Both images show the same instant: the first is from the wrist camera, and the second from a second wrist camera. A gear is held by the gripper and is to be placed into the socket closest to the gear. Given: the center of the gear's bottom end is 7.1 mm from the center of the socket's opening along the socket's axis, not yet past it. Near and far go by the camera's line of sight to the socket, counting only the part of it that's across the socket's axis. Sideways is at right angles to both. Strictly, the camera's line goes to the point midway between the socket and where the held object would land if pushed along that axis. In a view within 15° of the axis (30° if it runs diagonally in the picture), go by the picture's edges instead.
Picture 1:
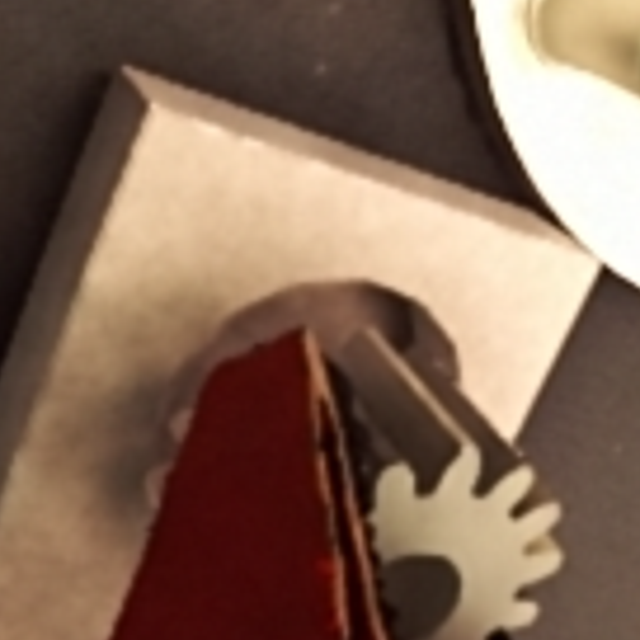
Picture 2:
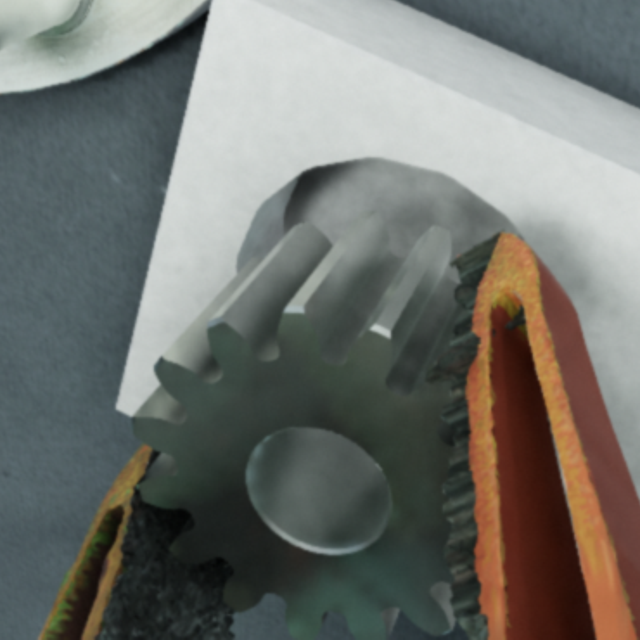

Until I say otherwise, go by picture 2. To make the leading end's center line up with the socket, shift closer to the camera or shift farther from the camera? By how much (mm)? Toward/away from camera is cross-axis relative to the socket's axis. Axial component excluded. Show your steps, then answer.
Picture 2: leading end at x=384, y=370, socket at x=390, y=317
Picture 1: leading end at x=308, y=473, socket at x=314, y=430
Let g be the gap along the axis, d the offset away from picture 2's camera, and s the offset to the right in picture 2
s ≈ 3.0 mm
In picture 2 it looks 5.8 mm out along the axis: 0.57 g + 0.82 d - 0.01 s = 5.8
In picture 1 it looks 4.0 mm out along the axis: 0.62 g - 0.7 d + 0.36 s = 4.0
Solving: g = 7.1 mm, d = 2.1 mm
Answer: Closer, 2.1 mm
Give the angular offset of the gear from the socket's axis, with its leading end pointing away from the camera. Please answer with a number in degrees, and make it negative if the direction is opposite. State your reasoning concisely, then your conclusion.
If it were straight, the gear would be seen about 37° from end-on
It's seen about 34° from end-on
Its rear end leans 37 - 34 = 3° closer to the camera, so its leading end points farther from the camera
Answer: 3
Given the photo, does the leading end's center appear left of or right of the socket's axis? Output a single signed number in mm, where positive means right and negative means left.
3.0
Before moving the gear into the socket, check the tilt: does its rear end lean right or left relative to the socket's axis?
Right
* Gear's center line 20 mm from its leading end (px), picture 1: x=375, y=576
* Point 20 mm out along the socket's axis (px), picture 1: x=375, y=517
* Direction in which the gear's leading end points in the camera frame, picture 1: [-0.39, -0.38, 0.84]
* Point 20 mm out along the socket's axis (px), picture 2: x=333, y=402
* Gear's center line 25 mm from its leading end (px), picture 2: x=319, y=489
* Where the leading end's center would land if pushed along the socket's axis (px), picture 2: x=403, y=341
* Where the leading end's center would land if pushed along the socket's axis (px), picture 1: x=289, y=443
